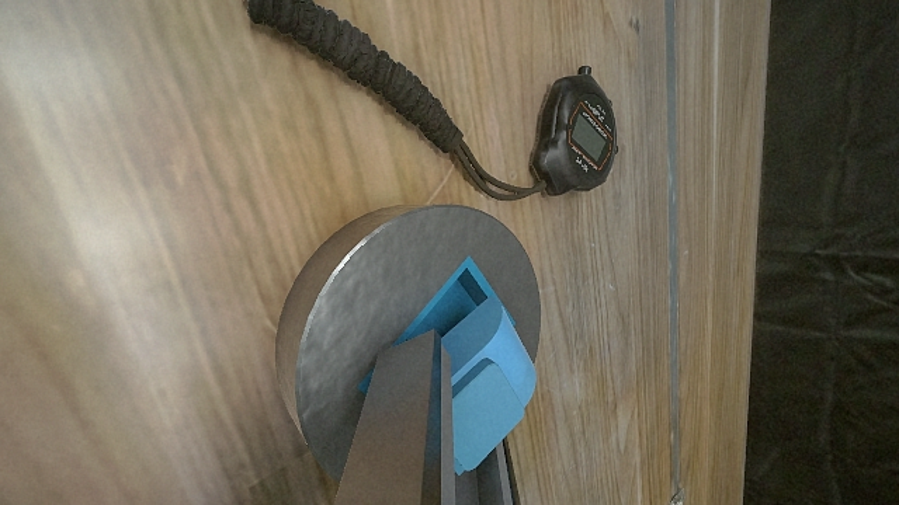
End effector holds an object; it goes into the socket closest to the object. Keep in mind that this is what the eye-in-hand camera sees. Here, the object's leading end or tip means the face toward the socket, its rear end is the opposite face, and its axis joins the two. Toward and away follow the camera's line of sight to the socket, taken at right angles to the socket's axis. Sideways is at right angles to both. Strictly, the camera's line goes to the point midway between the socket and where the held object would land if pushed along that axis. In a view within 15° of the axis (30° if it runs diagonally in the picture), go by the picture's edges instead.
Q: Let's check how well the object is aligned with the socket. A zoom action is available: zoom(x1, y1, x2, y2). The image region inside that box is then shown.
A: zoom(220, 135, 590, 505)
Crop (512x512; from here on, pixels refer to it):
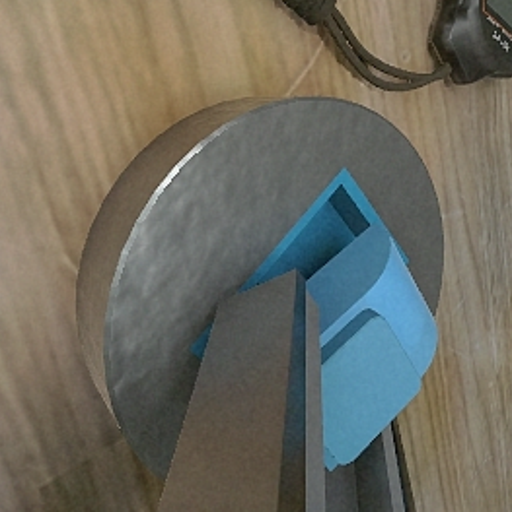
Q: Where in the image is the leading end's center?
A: [335, 320]
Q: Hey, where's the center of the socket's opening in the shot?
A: [316, 298]
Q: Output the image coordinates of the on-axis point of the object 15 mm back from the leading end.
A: [366, 347]
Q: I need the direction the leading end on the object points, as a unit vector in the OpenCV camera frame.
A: [-0.48, -0.16, 0.86]
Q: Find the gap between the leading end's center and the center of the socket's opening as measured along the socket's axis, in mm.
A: 7.1
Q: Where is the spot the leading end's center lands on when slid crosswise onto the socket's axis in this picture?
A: [332, 306]
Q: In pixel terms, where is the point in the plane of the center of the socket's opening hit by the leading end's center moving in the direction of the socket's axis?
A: [318, 311]
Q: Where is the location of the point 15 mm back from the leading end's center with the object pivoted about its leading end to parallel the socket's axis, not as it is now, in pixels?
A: [374, 342]
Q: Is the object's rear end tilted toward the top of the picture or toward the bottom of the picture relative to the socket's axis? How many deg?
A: 7.3 degrees down
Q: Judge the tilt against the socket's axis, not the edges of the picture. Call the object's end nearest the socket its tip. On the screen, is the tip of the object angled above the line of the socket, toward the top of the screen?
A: Yes
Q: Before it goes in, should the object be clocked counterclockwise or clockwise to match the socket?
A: counterclockwise
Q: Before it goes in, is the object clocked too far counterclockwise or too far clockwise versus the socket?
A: clockwise
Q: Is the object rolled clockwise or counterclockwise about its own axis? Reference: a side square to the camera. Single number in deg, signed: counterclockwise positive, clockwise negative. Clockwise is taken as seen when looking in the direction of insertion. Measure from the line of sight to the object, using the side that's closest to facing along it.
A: -12.4
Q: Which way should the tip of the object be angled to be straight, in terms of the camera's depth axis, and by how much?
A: Toward the camera, 5.4°
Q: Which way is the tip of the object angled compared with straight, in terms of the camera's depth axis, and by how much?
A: Away from the camera, 5.4°
